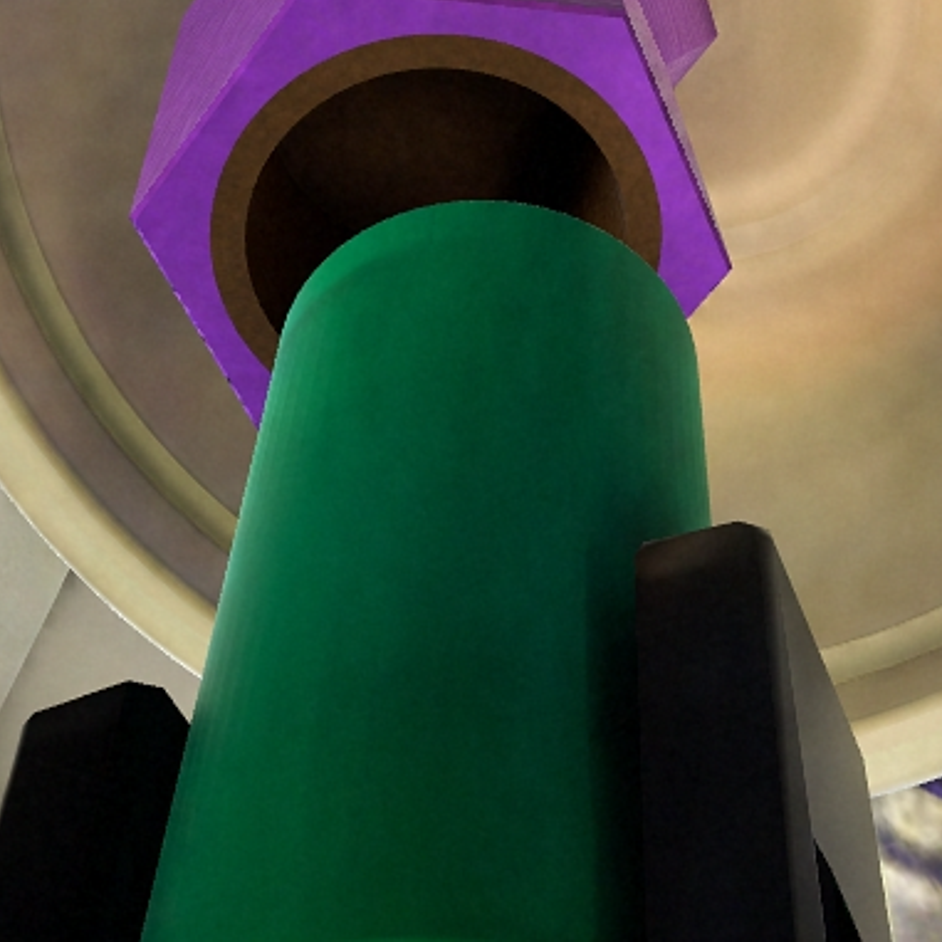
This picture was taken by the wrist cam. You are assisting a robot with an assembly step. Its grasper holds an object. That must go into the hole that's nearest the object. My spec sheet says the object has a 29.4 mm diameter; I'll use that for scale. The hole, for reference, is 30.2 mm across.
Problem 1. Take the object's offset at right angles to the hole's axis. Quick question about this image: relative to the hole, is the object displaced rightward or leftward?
It's displaced rightward.
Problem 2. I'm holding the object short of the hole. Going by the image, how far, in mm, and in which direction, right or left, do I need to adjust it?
3.1 mm, left
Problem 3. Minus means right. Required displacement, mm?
3.1 mm
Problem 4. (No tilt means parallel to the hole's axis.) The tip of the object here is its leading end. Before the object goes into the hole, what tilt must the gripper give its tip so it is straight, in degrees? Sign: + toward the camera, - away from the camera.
-5°
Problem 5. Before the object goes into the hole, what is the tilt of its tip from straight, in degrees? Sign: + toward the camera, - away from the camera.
+5°
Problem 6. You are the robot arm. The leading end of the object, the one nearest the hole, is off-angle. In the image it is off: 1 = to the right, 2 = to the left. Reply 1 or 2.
1
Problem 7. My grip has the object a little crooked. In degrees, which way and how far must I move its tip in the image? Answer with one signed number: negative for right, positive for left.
5°
